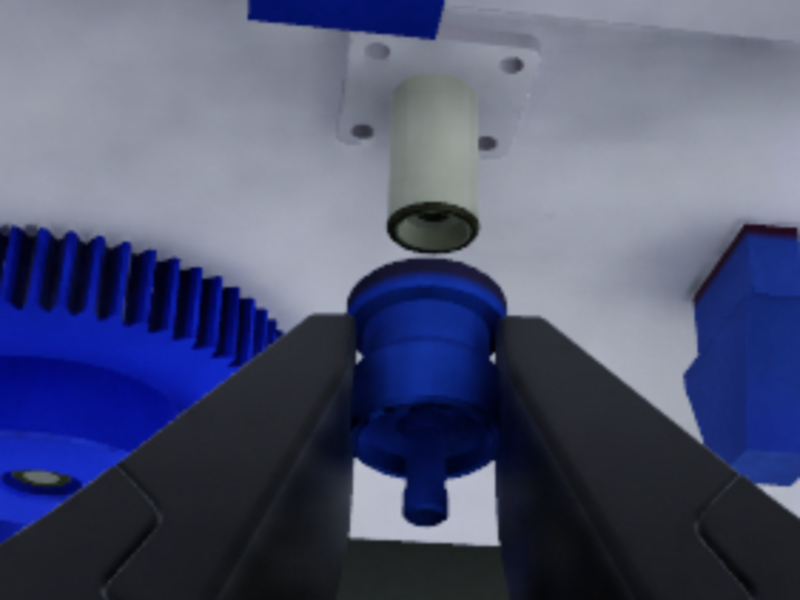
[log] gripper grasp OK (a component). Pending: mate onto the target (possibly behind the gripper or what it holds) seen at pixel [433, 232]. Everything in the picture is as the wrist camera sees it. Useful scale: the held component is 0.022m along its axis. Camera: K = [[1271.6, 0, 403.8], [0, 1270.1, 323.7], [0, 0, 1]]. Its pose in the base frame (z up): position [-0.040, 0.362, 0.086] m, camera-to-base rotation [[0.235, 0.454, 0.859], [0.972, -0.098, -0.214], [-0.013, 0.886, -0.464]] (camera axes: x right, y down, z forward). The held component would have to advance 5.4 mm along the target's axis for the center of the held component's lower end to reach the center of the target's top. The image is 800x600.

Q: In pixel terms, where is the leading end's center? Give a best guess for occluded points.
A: [426, 303]
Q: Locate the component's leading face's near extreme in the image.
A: [426, 251]
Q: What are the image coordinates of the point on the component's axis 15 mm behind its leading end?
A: [425, 442]
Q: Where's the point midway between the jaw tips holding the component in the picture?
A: [442, 347]
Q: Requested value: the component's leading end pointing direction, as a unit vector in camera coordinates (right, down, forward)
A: [0.02, -0.79, 0.61]
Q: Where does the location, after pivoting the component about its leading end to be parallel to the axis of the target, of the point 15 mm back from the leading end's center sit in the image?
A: [425, 456]
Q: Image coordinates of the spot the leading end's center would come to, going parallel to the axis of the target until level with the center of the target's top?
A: [426, 253]
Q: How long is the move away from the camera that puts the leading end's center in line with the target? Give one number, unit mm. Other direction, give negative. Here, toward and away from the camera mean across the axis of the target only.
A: -3.8
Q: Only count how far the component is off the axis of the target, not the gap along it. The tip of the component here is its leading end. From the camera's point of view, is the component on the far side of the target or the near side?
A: The far side
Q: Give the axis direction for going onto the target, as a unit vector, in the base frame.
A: [0.00, 0.00, -1.00]
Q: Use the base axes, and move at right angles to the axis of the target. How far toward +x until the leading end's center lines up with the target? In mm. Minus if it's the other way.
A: -3.5
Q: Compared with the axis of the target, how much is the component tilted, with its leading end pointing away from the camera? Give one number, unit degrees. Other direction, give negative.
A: 10
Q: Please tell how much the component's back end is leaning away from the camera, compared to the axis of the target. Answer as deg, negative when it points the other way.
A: -10
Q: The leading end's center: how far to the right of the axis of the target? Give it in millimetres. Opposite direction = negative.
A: -0.6
